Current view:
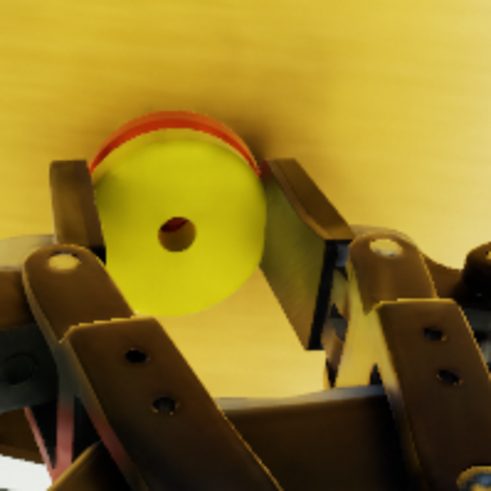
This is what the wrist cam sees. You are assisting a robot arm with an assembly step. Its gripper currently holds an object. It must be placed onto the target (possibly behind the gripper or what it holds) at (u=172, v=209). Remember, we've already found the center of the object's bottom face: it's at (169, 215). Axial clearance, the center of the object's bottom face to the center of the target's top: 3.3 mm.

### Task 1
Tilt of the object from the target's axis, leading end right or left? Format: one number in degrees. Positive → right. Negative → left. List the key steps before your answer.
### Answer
Leading end at (169, 215)
10 mm back along its center line: (178, 236)
If it were straight, that would be at (169, 237)
The difference has a component of 8.7 px right
At about 5.24 px/mm, that's 8.7 / 5.24 = 1.7 mm
Its rear end leans asin(1.7 / 10) = 10° that way, so its leading end points left
Final answer: -10
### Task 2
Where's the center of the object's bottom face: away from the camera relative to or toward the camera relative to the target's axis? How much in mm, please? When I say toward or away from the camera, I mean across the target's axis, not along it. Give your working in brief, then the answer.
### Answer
Leading end at (169, 215), target at (172, 209)
Gap along the axis ≈ 3.3 mm
Pushed straight on, it lands at (169, 209)
Its miss has a component of 0.5 px toward the camera
Scale that way ≈ 4.43 px/mm
Offset = 0.5 / 4.43 = 0.1 mm
Final answer: toward, 0.1 mm
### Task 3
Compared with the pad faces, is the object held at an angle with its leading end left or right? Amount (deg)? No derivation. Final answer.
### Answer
right, 1 deg
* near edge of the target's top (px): (172, 122)
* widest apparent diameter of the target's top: 182 px
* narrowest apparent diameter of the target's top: 164 px
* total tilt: 10 deg
